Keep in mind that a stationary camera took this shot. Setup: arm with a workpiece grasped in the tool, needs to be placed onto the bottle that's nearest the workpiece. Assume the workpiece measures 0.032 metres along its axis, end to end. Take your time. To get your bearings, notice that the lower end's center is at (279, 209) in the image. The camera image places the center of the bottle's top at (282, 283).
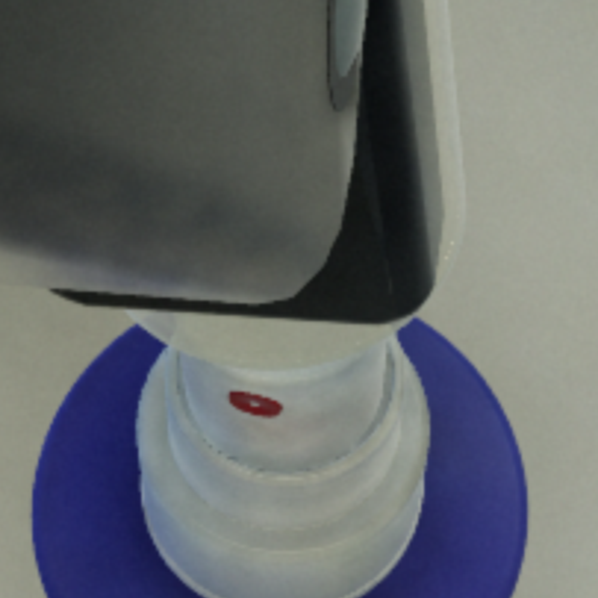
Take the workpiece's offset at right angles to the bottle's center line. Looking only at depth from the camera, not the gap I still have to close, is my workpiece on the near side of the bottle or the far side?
It's on the near side.

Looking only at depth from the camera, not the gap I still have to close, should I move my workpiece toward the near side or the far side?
Toward the far side.

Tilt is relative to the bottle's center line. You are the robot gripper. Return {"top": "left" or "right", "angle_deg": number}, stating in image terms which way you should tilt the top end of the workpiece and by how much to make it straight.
{"top": "right", "angle_deg": 5}

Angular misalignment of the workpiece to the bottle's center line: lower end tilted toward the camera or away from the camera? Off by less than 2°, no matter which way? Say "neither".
Toward

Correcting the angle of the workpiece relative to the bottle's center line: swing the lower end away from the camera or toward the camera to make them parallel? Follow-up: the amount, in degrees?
7° away

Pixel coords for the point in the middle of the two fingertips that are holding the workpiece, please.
(263, 77)

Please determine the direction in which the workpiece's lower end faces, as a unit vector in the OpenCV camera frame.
[-0.03, 0.47, 0.88]

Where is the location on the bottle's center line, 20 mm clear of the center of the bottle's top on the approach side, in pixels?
(282, 159)

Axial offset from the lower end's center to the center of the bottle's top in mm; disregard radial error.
25 mm

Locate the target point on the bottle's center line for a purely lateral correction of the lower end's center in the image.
(282, 125)

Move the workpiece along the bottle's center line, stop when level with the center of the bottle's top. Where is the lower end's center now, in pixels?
(280, 356)

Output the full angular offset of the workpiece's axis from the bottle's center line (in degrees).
8
